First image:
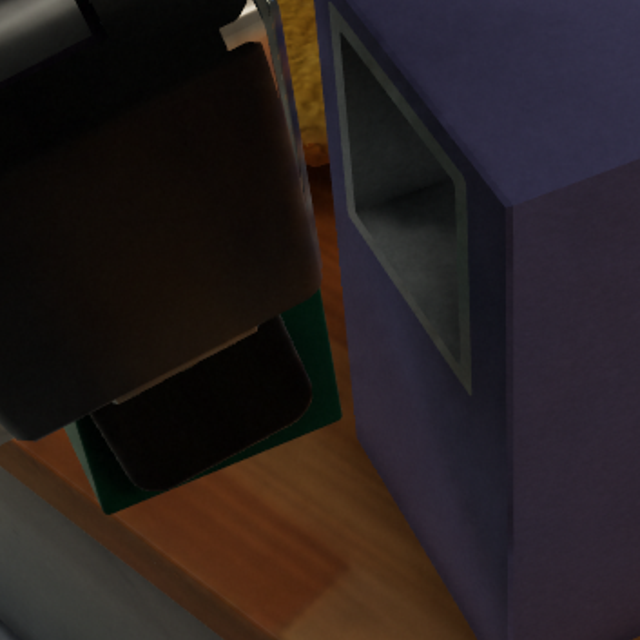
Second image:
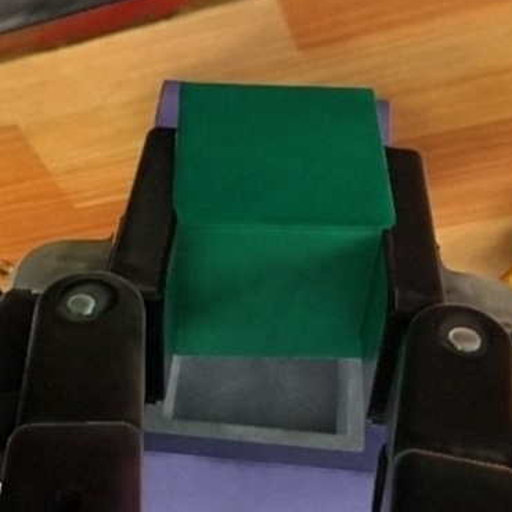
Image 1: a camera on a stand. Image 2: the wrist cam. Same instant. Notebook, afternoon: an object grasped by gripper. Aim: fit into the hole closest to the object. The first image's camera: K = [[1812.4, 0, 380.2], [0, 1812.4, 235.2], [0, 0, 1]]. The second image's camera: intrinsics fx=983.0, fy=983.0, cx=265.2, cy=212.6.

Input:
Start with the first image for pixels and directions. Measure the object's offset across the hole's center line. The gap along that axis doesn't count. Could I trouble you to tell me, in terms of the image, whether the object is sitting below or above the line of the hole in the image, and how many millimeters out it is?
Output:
Below, 1.2 mm
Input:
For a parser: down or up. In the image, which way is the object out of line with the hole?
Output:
down
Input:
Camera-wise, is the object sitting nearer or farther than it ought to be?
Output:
farther
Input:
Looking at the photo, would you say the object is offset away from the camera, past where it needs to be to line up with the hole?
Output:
Yes
